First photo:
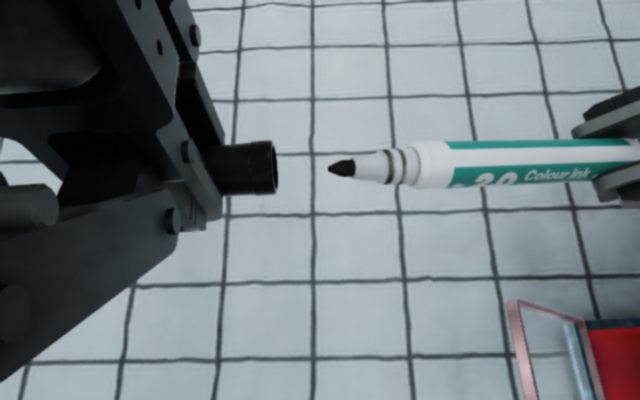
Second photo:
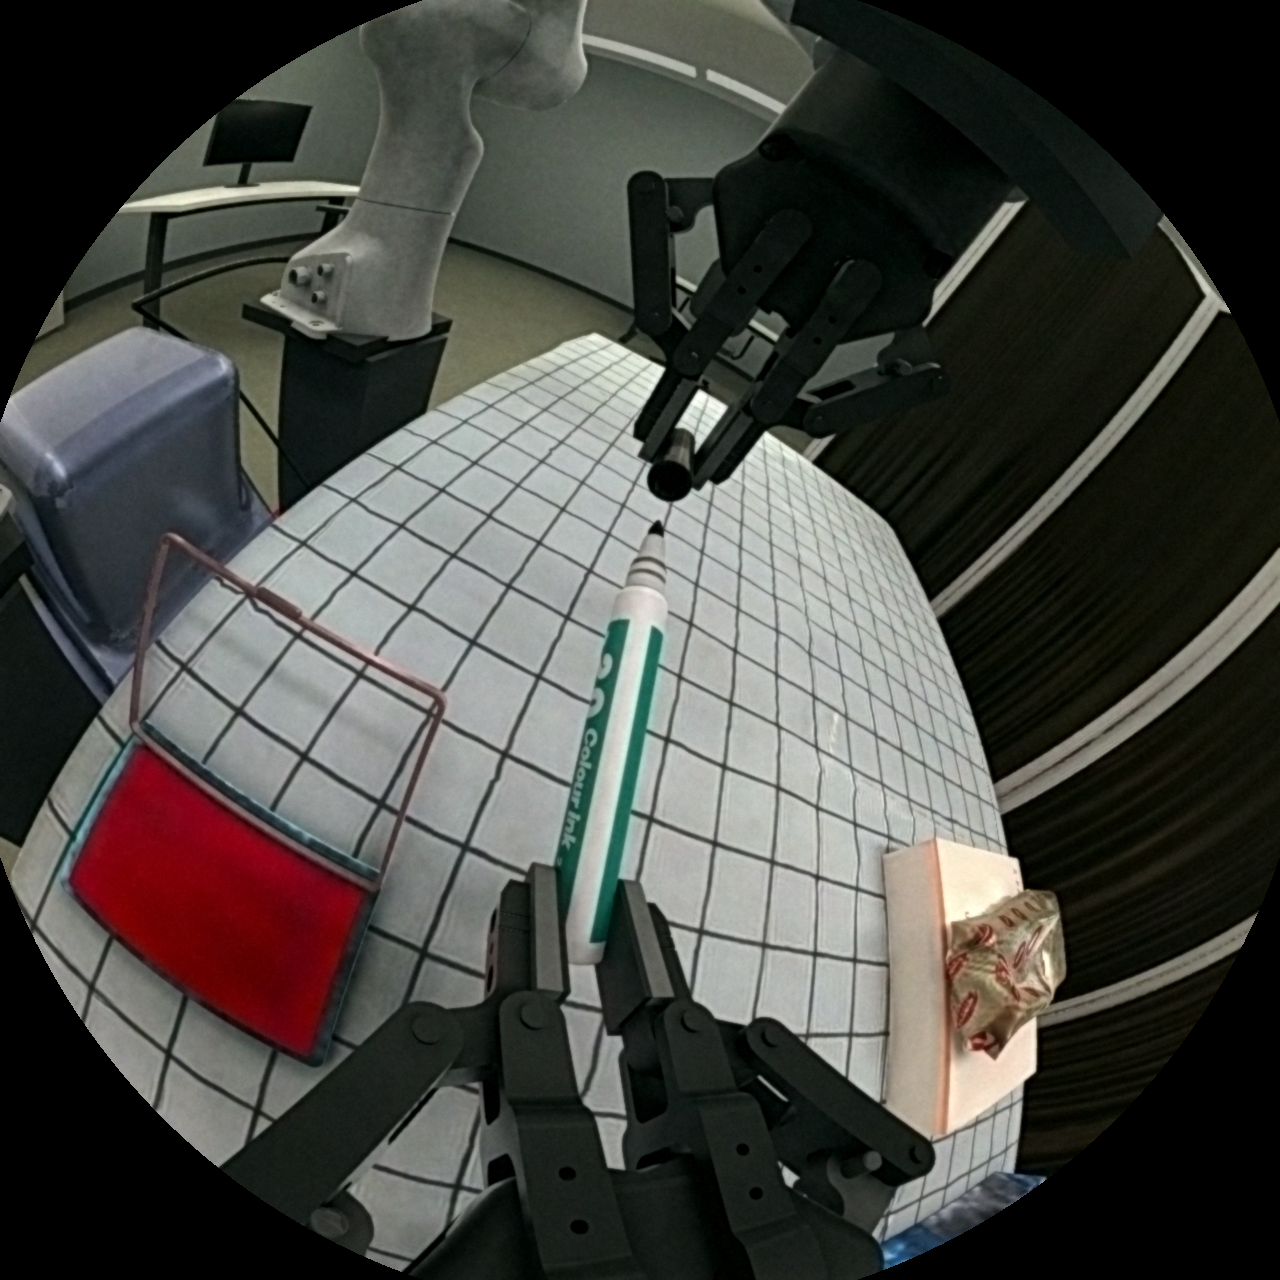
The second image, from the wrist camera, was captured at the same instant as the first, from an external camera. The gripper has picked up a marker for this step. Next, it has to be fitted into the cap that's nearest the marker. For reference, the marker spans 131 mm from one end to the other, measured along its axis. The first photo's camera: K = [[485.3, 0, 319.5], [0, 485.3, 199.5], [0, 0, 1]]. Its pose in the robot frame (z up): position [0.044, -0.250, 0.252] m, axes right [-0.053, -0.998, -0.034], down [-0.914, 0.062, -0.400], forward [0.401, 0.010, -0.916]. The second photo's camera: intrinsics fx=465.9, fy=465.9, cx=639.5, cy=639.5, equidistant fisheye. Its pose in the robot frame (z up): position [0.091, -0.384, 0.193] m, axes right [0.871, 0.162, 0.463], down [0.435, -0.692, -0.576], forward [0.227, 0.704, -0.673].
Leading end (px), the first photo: (328, 168)
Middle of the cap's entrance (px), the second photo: (669, 482)
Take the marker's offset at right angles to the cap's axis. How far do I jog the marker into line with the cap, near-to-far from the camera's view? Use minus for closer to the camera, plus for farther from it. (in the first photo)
-7.2 mm
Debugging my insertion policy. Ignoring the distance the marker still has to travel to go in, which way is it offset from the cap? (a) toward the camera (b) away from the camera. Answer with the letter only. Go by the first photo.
b
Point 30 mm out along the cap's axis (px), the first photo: (376, 160)
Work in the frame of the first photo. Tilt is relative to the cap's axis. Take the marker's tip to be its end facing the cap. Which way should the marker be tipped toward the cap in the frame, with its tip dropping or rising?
dropping
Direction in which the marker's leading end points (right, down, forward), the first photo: [-0.93, 0.05, -0.36]
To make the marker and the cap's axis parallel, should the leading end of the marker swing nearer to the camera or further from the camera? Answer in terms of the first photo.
Further
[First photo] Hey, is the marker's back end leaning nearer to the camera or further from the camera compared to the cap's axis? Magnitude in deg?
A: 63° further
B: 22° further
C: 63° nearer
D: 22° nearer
B
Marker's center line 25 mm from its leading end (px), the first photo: (399, 166)
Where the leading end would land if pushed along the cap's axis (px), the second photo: (664, 500)
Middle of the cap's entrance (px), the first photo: (274, 167)
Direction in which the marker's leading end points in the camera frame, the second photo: [0.18, -0.90, 0.40]
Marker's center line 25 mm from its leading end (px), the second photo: (645, 585)
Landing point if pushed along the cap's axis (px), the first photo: (277, 172)
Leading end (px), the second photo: (658, 521)
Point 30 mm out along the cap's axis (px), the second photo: (658, 523)
